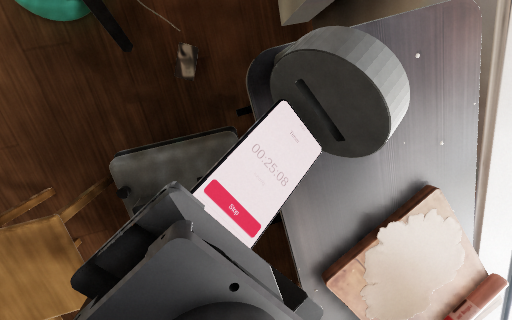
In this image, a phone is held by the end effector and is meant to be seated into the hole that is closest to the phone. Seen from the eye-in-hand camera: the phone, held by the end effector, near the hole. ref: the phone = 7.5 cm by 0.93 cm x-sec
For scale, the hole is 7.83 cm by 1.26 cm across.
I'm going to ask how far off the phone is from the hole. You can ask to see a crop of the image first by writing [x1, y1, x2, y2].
[140, 30, 400, 290]
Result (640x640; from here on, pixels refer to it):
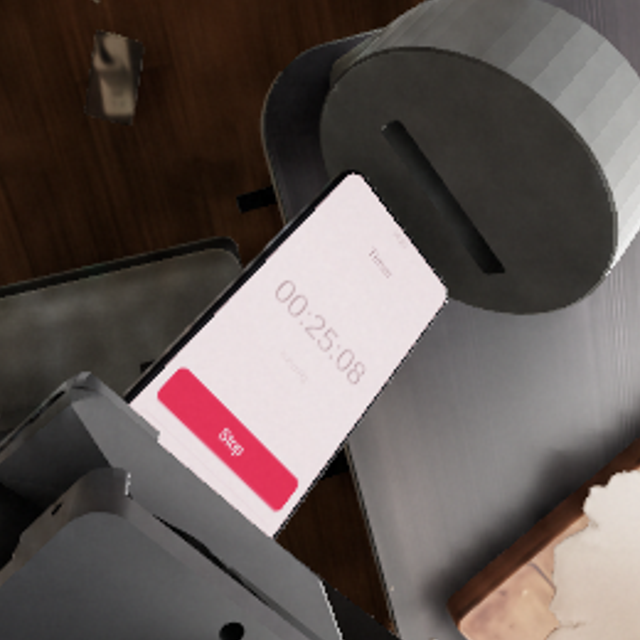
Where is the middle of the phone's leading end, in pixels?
[400, 231]
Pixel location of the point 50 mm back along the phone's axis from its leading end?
[334, 311]
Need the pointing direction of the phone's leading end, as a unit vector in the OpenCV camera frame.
[0.61, -0.69, 0.38]
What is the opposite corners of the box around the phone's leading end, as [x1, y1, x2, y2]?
[348, 167, 450, 289]
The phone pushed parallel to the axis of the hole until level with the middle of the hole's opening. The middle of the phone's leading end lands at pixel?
[413, 216]
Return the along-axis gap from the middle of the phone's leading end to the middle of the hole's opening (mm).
10 mm
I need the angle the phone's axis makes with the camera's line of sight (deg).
53°
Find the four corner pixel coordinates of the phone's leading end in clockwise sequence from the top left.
[348, 174], [361, 167], [450, 287], [436, 289]
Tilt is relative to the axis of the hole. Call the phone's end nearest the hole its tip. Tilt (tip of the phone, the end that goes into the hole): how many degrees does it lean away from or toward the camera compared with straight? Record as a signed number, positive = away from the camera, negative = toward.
5°
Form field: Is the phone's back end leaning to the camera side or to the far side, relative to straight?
The back end leans 5° to the camera side.
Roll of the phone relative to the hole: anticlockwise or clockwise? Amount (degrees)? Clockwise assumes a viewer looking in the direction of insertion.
0°
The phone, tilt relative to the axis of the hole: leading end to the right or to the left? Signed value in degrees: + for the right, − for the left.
-1
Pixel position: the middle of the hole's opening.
[444, 202]
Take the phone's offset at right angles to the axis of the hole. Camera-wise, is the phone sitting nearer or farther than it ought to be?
farther
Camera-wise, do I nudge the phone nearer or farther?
nearer
